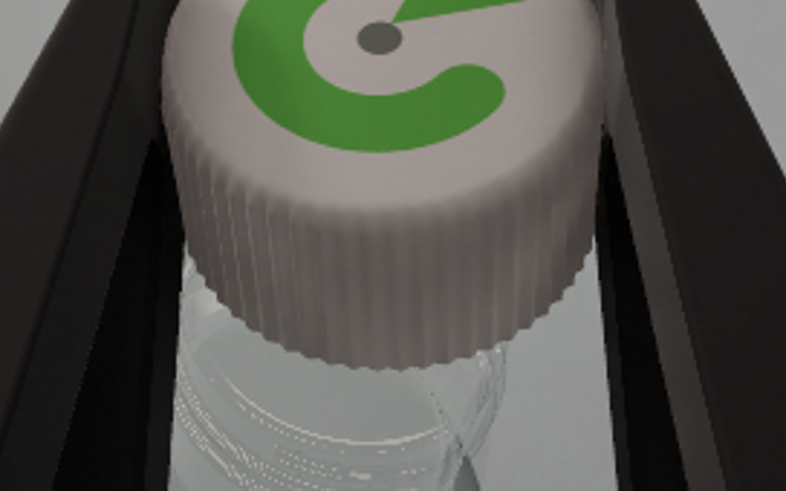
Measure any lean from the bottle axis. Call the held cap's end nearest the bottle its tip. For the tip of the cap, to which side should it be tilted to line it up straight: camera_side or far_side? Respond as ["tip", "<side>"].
["tip", "camera_side"]
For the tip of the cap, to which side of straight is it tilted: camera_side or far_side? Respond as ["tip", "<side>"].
["tip", "far_side"]
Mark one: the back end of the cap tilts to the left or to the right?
left
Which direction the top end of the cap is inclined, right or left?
It is inclined to the left.
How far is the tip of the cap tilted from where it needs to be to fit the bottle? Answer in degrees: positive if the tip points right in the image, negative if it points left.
+13°
